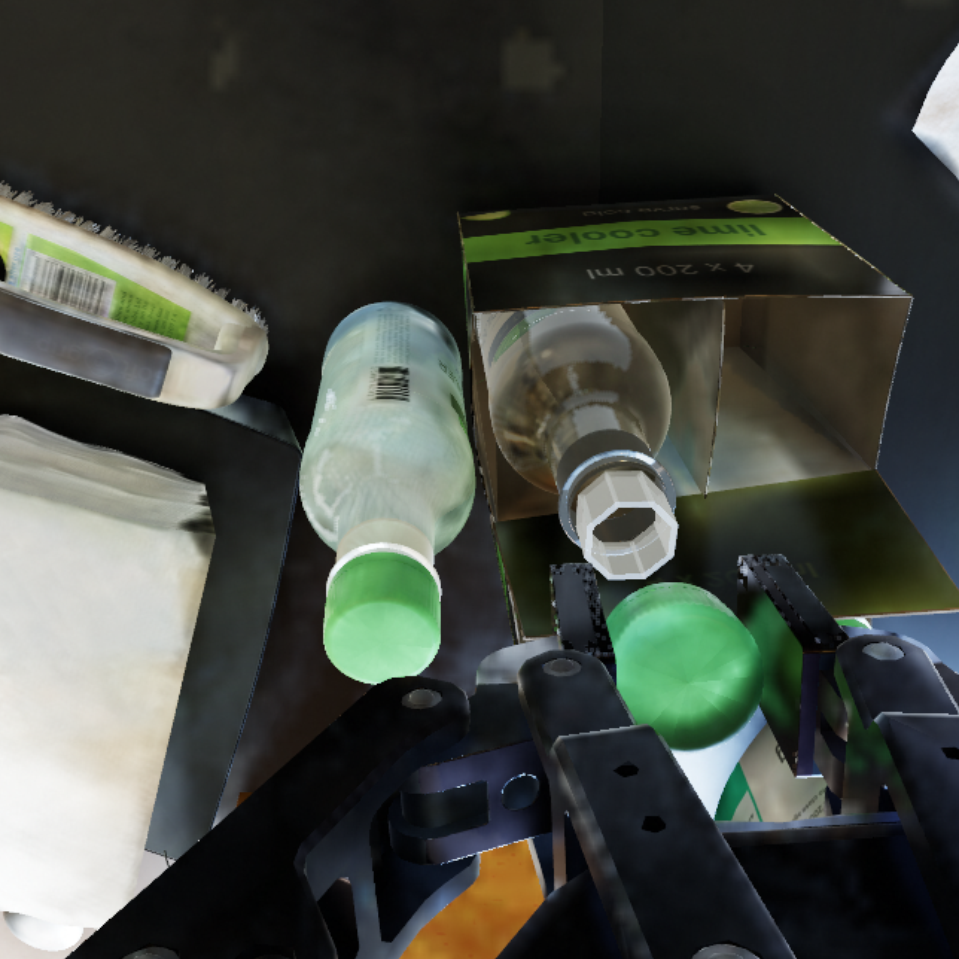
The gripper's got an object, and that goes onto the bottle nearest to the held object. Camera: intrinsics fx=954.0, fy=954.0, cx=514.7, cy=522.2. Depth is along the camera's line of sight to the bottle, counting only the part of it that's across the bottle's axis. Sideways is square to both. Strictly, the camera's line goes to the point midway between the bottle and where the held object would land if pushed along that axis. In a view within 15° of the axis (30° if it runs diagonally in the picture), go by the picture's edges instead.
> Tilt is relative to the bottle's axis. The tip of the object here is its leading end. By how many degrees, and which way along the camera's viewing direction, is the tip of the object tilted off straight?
22.2° away from the camera
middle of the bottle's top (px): [631, 541]
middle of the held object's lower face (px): [669, 652]
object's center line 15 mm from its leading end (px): [685, 679]
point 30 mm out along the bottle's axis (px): [663, 628]
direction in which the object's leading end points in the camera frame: [-0.01, -0.15, 0.99]
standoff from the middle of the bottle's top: 36.5 mm
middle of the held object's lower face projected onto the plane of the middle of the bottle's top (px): [628, 543]
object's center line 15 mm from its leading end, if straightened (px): [690, 710]
